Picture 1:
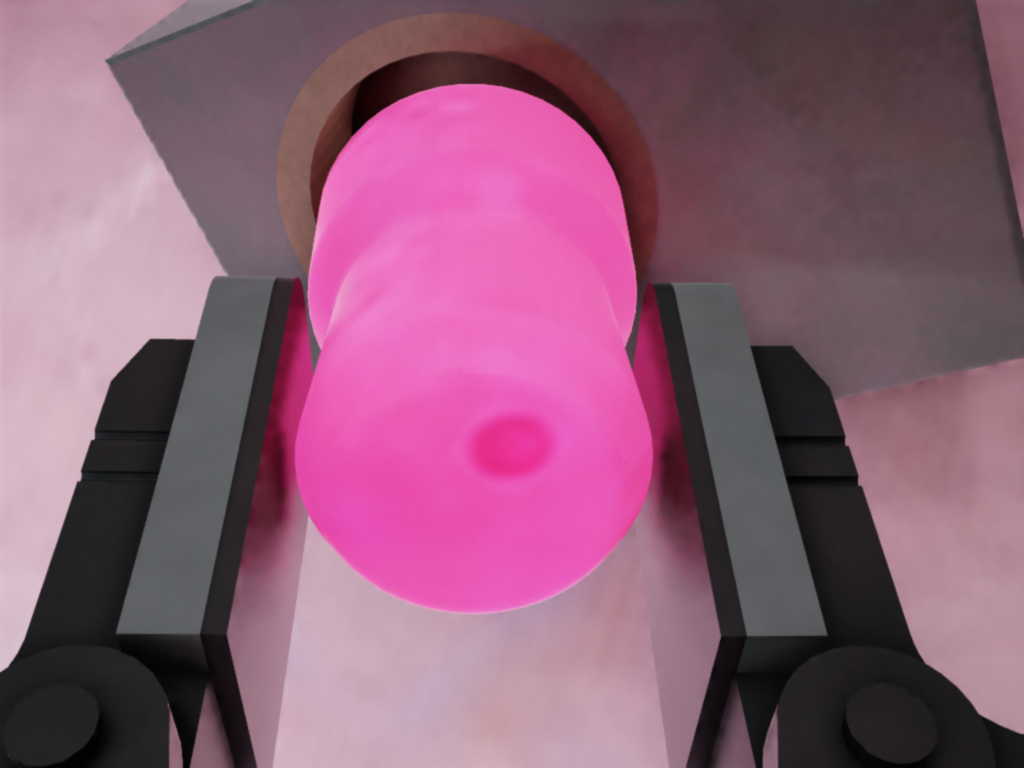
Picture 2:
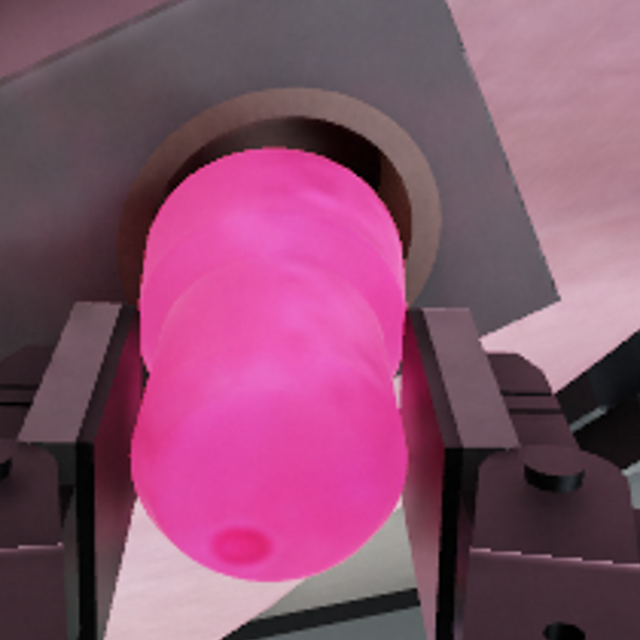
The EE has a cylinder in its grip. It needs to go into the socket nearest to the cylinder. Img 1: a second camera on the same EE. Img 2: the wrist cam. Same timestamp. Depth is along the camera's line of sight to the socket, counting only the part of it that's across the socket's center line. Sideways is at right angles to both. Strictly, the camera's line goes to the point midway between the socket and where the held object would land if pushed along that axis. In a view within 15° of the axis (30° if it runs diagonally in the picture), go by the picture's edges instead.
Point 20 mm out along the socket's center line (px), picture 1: (424,292)
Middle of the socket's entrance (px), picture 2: (282,240)
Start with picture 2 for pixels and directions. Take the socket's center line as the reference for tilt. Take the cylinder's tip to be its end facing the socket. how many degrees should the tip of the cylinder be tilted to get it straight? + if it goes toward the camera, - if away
+4°
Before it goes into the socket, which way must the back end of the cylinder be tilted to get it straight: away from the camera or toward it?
The back end must be tilted 4° away from the camera.
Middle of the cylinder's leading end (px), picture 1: (472,223)
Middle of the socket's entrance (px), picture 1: (463,207)
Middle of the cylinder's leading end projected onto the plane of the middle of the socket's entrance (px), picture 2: (268,243)
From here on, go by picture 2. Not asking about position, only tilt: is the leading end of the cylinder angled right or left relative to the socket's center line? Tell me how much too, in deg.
10 degrees right
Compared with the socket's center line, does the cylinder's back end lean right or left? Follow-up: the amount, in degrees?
10 degrees left
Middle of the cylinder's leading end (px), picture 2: (274,257)
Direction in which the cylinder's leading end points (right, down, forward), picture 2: [-0.01, -0.42, 0.91]
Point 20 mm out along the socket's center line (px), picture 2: (312,318)
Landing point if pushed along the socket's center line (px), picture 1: (479,207)
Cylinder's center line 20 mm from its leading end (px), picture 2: (272,340)
